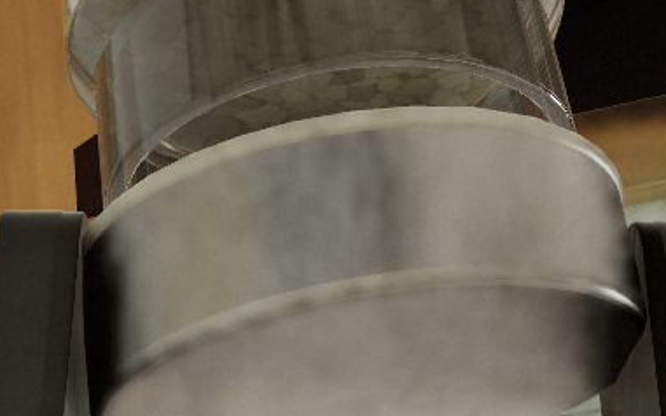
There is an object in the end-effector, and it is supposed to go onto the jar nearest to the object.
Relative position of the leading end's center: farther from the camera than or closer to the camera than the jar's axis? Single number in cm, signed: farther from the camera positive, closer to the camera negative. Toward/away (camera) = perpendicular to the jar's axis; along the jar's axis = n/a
+0.51
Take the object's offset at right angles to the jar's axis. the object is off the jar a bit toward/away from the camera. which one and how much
away, 5.1 mm
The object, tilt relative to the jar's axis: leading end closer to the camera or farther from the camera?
closer
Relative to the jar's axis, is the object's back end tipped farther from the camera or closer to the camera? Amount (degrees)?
3° farther
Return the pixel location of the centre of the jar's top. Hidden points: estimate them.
(345, 190)
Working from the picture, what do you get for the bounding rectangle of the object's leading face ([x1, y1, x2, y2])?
[74, 100, 618, 339]
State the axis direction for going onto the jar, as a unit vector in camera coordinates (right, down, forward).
[-0.18, -0.83, 0.53]
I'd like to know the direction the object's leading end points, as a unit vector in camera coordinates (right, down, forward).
[-0.17, -0.86, 0.47]
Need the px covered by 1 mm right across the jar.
12.4
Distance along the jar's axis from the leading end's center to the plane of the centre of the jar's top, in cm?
0.16 cm
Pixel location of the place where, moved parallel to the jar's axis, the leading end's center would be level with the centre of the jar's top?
(349, 219)
